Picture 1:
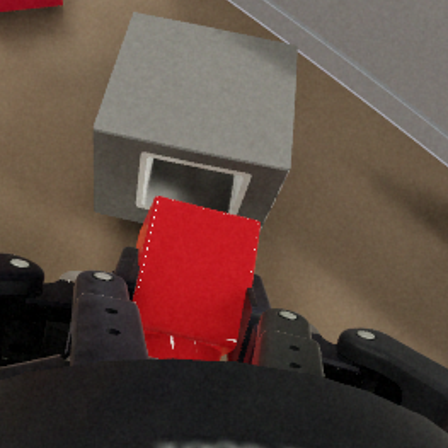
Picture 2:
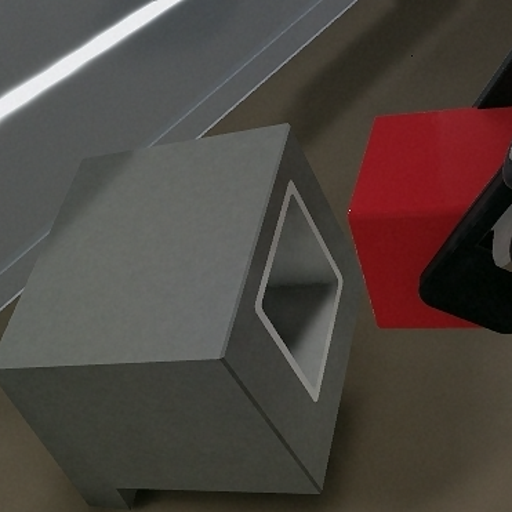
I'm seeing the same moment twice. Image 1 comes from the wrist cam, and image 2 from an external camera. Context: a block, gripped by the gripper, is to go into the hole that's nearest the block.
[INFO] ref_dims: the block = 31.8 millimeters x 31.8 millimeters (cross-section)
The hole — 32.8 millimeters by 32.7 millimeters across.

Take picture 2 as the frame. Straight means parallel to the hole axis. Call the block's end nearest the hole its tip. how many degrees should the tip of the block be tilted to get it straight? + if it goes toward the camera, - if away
-4.0°

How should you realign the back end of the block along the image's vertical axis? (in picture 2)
Tilt it up

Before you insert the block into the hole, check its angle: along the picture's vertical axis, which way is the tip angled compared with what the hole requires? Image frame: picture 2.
Up

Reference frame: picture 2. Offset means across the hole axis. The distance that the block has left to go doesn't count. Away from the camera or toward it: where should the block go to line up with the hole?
Away from it

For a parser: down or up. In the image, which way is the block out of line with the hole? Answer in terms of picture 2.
up
